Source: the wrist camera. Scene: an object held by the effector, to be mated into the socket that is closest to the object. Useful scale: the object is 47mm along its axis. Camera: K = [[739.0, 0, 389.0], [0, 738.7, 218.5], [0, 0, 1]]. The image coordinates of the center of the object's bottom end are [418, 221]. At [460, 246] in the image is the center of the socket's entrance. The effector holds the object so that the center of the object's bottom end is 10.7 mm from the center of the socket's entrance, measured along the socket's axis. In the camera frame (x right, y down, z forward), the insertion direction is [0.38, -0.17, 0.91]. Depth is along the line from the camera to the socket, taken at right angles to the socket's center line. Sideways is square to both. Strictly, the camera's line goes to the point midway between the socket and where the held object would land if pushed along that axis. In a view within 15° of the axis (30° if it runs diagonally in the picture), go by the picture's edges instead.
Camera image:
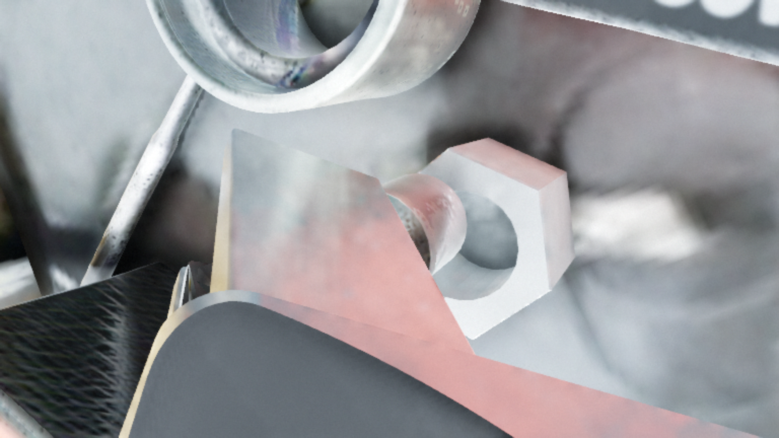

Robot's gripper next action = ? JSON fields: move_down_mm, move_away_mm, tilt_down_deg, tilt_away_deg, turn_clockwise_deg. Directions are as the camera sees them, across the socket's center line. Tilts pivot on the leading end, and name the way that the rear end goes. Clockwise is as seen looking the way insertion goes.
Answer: {"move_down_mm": 8.4, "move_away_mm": -0.9, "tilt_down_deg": -1, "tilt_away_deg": -2, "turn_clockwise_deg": 0}
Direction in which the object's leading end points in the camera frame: [0.40, -0.20, 0.90]
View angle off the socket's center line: 20.8°
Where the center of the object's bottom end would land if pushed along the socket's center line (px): [436, 213]
